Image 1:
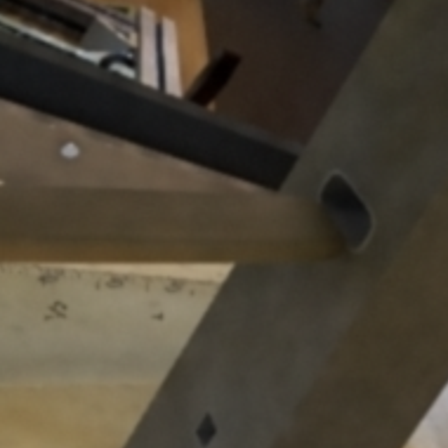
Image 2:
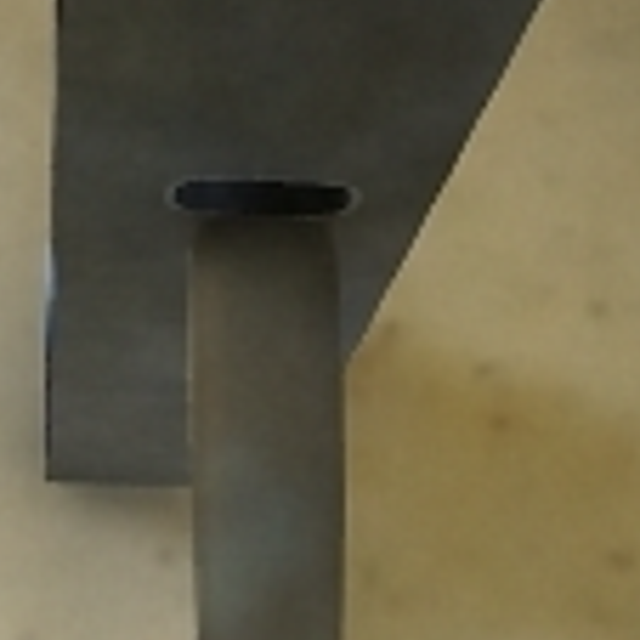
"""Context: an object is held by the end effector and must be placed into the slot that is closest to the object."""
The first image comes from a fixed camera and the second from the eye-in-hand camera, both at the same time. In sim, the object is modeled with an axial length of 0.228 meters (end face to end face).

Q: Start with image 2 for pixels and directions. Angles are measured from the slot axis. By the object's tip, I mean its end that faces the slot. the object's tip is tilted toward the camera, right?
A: yes
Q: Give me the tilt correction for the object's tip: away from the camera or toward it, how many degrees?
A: Away from the camera, 9°
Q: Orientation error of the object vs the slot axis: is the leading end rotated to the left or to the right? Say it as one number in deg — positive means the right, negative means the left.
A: 0
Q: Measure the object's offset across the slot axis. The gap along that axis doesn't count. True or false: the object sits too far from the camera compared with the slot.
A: True
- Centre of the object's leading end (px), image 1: (333, 229)
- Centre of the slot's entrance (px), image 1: (345, 210)
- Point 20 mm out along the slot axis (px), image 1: (243, 187)
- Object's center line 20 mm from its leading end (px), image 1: (223, 226)
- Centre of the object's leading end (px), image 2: (262, 216)
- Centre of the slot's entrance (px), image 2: (263, 197)
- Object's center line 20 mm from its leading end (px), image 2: (266, 420)
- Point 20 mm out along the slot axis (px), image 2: (268, 397)
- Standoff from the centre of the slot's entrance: 0.2 mm
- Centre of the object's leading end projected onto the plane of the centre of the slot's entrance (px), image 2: (262, 214)
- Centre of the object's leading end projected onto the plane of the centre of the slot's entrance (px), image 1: (334, 229)
